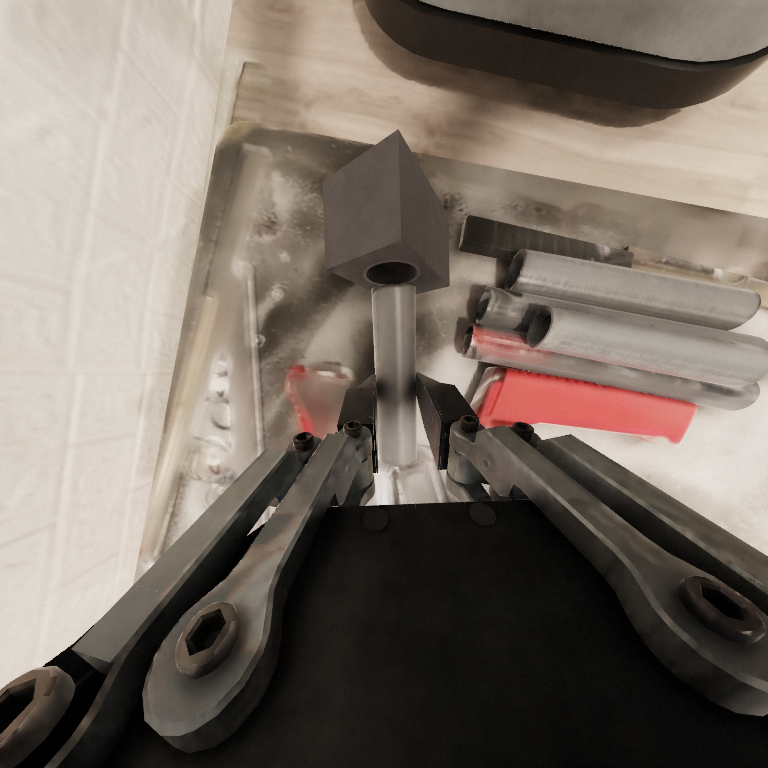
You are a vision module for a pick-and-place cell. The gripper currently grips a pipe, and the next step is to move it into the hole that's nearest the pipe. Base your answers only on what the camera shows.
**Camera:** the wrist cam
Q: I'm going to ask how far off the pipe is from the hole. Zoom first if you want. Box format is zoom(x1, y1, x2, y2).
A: zoom(260, 170, 530, 440)
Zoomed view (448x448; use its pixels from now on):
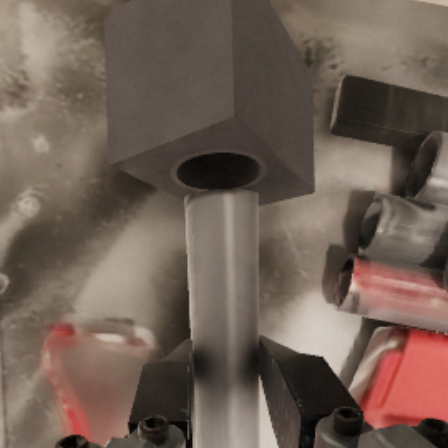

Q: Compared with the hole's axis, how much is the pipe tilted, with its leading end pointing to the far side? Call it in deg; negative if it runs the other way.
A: -10.7

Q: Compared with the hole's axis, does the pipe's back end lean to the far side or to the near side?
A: far side

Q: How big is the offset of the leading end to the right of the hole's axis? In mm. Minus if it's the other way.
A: +0.6

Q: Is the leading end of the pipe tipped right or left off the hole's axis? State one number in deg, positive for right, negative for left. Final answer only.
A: 0.0

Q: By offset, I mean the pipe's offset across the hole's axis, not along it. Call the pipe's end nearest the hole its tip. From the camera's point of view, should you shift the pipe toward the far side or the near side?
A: The far side

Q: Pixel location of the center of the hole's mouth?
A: (218, 173)

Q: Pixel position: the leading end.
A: (221, 196)

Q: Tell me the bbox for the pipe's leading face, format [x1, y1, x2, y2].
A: [184, 189, 257, 202]

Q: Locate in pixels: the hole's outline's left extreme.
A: (176, 175)

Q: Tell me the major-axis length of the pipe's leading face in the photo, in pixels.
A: 73 px

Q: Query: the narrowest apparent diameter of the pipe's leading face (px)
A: 14 px

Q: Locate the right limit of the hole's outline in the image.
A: (261, 171)

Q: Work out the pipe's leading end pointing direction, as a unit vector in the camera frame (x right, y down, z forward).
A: [-0.04, -0.98, -0.21]

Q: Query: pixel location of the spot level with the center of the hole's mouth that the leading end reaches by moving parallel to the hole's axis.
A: (220, 170)

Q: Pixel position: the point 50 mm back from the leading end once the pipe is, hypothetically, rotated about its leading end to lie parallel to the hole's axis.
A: (225, 363)

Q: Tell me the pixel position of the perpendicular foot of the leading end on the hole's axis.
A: (219, 199)
